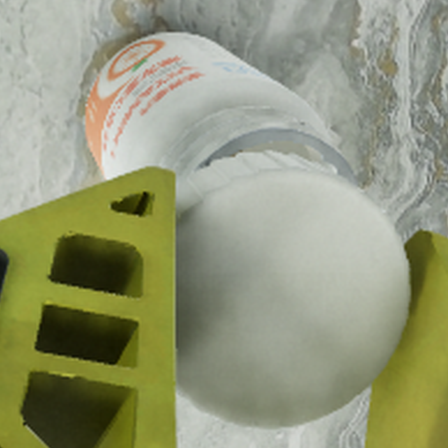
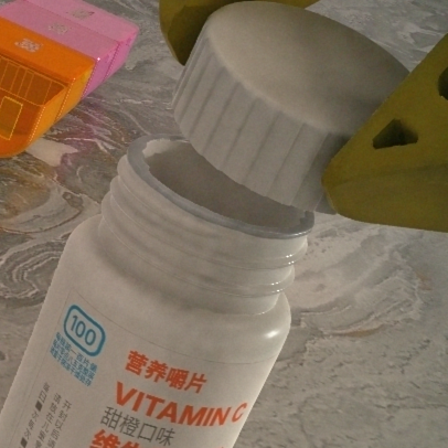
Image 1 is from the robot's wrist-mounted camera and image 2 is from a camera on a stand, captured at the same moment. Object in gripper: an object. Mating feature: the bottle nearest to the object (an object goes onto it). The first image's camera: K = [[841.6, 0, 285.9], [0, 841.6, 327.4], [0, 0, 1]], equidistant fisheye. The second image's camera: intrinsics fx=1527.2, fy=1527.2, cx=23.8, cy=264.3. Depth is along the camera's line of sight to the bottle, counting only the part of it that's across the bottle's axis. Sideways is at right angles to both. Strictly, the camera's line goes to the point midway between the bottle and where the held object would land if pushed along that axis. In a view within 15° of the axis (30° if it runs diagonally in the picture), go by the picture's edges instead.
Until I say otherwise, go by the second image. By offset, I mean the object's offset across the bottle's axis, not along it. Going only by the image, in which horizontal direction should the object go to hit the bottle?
Leftward
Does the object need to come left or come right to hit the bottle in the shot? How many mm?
Left, 6.5 mm
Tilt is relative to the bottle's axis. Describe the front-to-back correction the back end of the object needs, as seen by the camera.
Leaning away from the camera
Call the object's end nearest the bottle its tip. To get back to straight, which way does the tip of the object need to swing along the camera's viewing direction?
Toward the camera
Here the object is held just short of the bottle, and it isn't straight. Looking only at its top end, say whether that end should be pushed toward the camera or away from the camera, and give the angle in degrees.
Away from the camera, 11.0°
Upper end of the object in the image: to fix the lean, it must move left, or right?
left
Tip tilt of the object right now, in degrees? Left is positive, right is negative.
+2.1°
